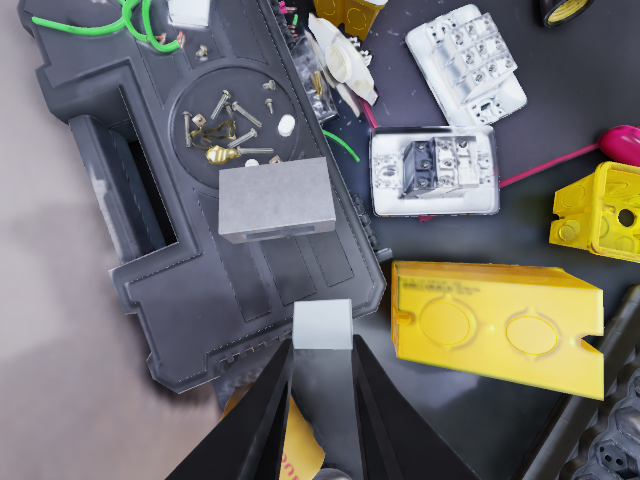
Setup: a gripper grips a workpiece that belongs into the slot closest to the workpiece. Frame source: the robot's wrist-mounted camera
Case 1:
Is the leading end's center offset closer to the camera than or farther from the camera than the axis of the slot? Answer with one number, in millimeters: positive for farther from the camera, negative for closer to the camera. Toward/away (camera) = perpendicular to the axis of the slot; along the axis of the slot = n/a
15.2
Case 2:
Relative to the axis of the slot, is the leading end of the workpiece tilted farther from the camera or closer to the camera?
Farther
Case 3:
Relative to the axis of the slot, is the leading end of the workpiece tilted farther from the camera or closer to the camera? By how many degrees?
8.2° farther
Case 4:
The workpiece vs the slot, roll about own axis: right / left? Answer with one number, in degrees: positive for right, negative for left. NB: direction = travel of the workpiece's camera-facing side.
-15.8
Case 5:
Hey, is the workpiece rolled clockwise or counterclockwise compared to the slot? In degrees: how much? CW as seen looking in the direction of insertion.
15.8° counterclockwise
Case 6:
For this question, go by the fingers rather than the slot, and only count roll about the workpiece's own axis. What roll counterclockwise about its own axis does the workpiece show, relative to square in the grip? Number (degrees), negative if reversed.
16.8
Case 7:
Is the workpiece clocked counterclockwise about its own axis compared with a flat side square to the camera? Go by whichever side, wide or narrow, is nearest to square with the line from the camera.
Yes
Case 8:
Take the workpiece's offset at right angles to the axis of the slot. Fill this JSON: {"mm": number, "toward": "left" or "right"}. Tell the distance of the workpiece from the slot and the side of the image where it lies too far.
{"mm": 16.1, "toward": "right"}
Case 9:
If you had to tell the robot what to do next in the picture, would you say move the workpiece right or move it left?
I'd say move it left.
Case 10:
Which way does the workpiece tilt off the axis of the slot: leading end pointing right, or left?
Right
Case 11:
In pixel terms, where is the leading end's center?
(321, 300)
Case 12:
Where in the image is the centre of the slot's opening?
(279, 232)
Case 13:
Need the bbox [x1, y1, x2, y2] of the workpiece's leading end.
[294, 298, 351, 302]
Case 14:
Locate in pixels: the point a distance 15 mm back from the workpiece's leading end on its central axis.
(321, 335)
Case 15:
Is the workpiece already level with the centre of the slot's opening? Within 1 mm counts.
No
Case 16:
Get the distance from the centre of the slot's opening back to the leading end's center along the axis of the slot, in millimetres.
30.7
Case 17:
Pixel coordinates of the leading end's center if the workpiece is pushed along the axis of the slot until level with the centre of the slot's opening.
(314, 239)
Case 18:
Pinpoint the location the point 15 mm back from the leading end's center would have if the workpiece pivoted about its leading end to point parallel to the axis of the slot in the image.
(326, 334)
